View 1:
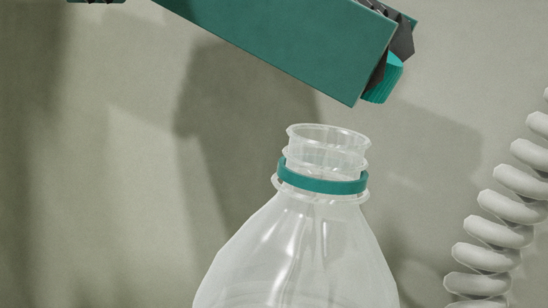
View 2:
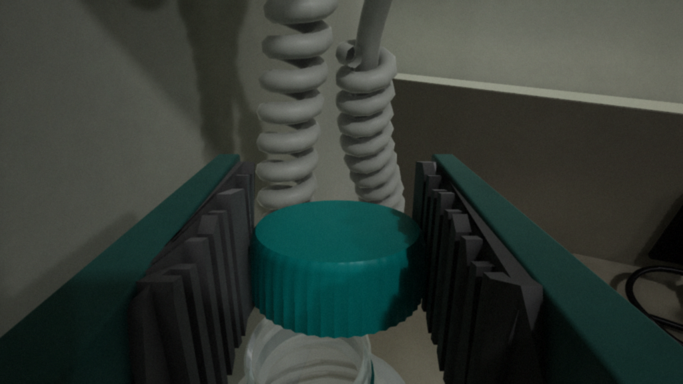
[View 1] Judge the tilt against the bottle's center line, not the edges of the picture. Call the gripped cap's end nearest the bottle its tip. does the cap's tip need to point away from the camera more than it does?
no
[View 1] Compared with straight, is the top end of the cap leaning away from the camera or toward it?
Toward
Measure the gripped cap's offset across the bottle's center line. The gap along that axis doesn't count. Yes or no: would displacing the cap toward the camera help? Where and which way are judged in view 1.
No
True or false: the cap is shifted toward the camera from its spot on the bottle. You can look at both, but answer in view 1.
True
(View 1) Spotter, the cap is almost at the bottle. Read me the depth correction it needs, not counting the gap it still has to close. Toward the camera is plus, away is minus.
-7 mm
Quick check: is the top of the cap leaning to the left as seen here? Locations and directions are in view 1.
No.
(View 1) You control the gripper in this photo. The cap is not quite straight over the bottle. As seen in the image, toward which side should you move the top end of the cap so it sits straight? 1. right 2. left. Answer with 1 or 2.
2
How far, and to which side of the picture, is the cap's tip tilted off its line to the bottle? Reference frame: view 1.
22° to the left
